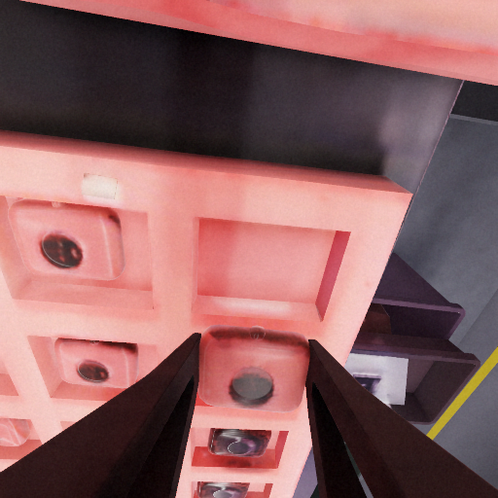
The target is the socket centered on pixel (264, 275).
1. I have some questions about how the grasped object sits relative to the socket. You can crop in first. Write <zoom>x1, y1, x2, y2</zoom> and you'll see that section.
<zoom>130, 140, 410, 420</zoom>
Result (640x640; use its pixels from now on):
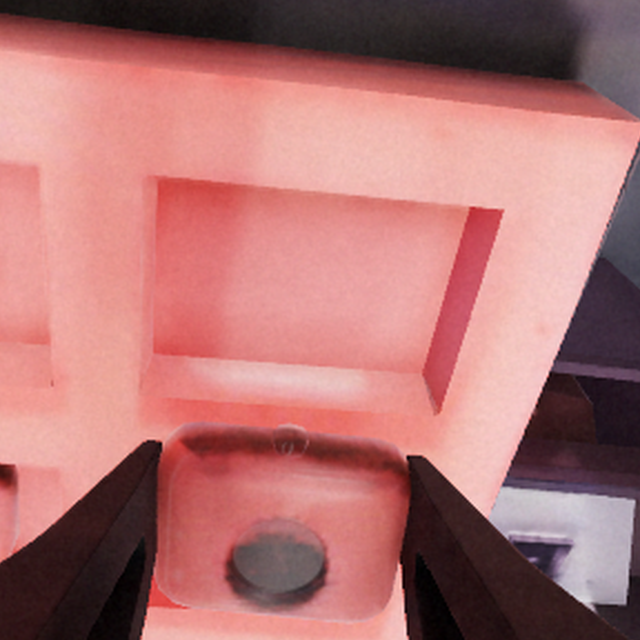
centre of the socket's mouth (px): (307, 309)
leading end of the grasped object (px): (279, 507)
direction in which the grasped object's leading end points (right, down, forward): [0.03, -0.35, 0.94]
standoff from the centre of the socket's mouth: 22.6 mm
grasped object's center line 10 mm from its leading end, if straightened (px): (281, 559)
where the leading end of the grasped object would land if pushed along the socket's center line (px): (276, 415)

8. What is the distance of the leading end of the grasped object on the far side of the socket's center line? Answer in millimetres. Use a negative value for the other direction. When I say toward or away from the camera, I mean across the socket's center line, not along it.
25.6

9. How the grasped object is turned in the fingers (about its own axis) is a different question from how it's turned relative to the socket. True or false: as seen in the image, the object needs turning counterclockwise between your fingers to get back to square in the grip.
True

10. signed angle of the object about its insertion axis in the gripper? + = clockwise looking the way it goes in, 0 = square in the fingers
+3°

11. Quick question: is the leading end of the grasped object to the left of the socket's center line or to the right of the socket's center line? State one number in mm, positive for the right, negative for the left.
-7.6

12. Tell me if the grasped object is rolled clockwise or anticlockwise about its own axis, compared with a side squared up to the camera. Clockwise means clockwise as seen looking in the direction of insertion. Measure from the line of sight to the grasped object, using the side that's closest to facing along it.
clockwise

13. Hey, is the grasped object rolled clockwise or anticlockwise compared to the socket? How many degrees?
1° anticlockwise

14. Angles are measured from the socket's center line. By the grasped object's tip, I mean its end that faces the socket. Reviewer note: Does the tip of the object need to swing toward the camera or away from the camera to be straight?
The tip needs to swing 8° toward the camera.

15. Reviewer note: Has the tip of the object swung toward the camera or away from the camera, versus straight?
The tip has swung 8° away from the camera.

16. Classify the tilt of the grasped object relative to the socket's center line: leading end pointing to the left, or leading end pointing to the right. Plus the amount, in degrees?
2° right

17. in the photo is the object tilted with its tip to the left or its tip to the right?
right
